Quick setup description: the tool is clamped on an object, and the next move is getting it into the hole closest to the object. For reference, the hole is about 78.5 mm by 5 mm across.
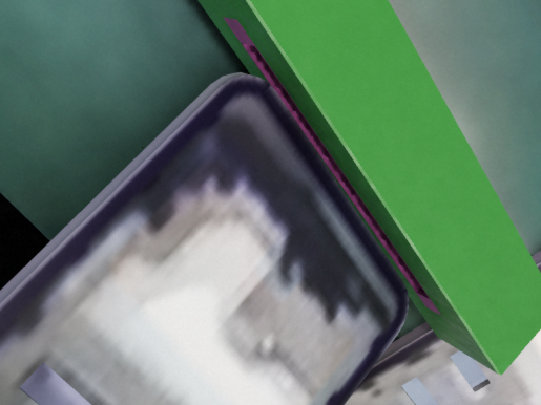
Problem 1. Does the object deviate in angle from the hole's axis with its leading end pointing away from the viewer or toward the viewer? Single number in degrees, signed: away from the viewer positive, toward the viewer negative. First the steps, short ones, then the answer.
If it were straight, the object would be seen about 74° from end-on
It's seen about 68° from end-on
Its rear end leans 74 - 68 = 6° toward the viewer, so its leading end points away from the viewer
Answer: +6

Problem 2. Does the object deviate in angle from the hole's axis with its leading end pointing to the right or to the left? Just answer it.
Left

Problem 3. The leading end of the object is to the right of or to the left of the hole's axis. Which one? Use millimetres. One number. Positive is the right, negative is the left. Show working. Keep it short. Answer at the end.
Leading end at (341, 192), hole at (345, 184)
Gap along the axis ≈ 2.1 mm
Pushed straight in, it lands at (347, 186)
Its miss has a component of 2.0 px to the right
Scale that way ≈ 4.66 px/mm
Offset = 2.0 / 4.66 = 0.4 mm
Answer: +0.4

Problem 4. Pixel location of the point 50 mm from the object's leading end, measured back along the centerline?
(184, 373)

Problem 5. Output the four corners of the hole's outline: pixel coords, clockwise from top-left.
(242, 44), (254, 46), (430, 300), (416, 292)

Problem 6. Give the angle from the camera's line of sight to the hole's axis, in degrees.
74 degrees

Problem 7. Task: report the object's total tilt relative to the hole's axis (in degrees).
8 degrees
